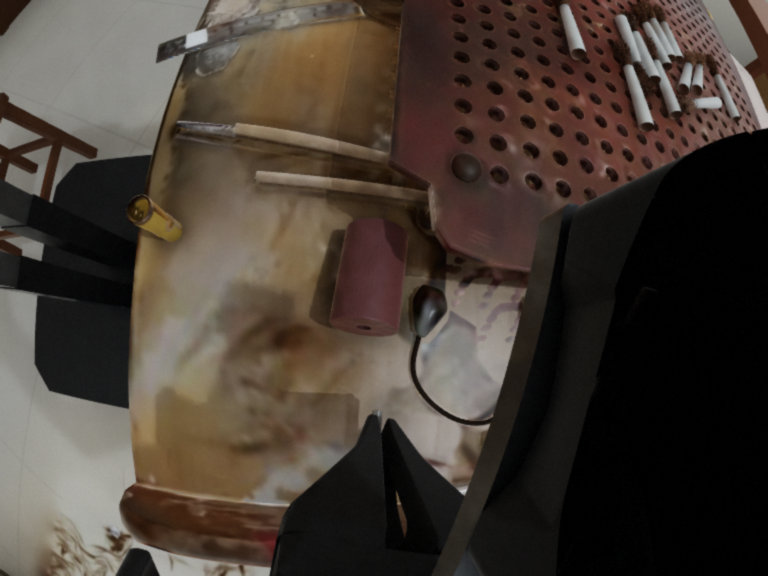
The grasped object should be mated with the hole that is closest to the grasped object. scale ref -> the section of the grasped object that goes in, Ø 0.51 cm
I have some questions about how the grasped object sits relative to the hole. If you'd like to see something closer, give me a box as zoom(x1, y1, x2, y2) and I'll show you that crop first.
zoom(310, 280, 460, 430)
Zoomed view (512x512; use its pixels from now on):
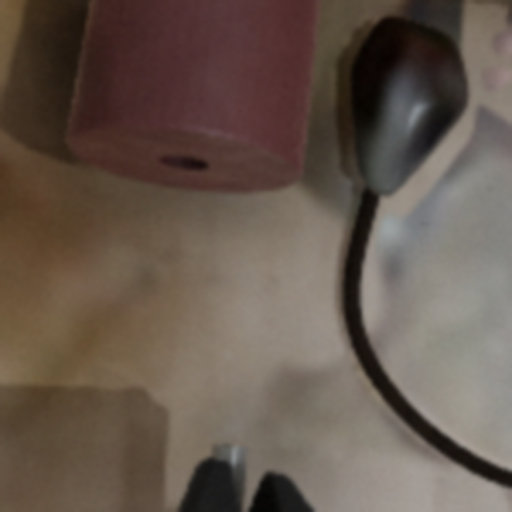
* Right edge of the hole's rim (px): [208, 166]
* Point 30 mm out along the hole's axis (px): [148, 416]
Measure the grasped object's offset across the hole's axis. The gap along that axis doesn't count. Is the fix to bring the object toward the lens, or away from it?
Toward the lens, 7.2 mm.
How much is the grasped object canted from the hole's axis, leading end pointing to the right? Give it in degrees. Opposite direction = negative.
-2.0
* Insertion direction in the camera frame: [0.12, -0.93, 0.36]
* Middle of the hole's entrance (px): [183, 162]
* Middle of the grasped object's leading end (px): [230, 445]
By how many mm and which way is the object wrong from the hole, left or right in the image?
9.7 mm right
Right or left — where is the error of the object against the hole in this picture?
Right
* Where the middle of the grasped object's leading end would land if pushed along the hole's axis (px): [261, 187]
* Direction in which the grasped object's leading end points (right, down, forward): [0.09, -0.95, 0.31]
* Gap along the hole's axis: 31.9 mm
